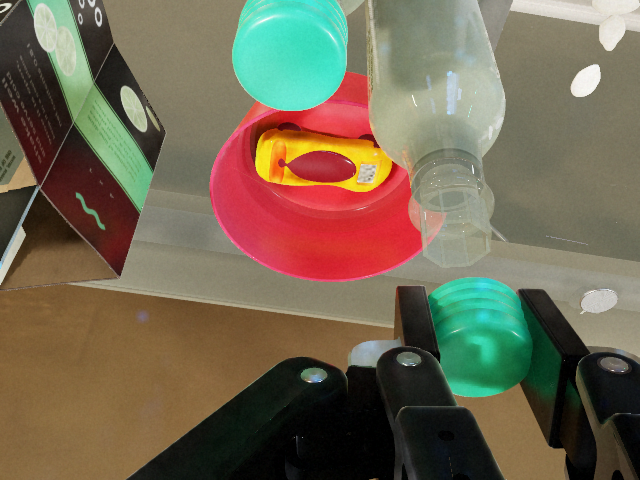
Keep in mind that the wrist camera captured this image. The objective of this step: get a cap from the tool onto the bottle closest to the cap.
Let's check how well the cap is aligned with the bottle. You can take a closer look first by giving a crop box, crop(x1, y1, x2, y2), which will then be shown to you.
crop(310, 220, 550, 460)
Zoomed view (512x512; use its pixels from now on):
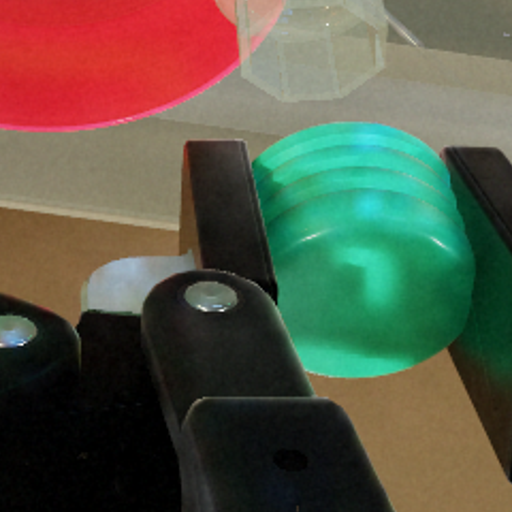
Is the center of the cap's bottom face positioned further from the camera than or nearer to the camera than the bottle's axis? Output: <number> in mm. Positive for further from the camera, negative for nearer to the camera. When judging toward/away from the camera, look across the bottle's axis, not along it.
-2
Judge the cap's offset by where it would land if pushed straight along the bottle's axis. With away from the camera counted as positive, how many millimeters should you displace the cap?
2 mm
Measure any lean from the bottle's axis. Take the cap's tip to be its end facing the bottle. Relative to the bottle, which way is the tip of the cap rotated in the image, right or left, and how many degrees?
Left, 2 degrees
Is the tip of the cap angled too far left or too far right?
Too far left
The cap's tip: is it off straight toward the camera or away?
Away, by 8°.
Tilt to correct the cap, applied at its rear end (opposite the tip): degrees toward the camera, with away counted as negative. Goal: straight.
-8°
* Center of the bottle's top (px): (313, 51)
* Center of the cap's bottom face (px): (340, 201)
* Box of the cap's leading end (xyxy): [230, 116, 453, 278]
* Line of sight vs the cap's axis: 43°
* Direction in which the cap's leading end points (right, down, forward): [0.05, -0.59, 0.81]
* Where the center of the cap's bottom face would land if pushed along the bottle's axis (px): (315, 39)
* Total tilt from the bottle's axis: 8°
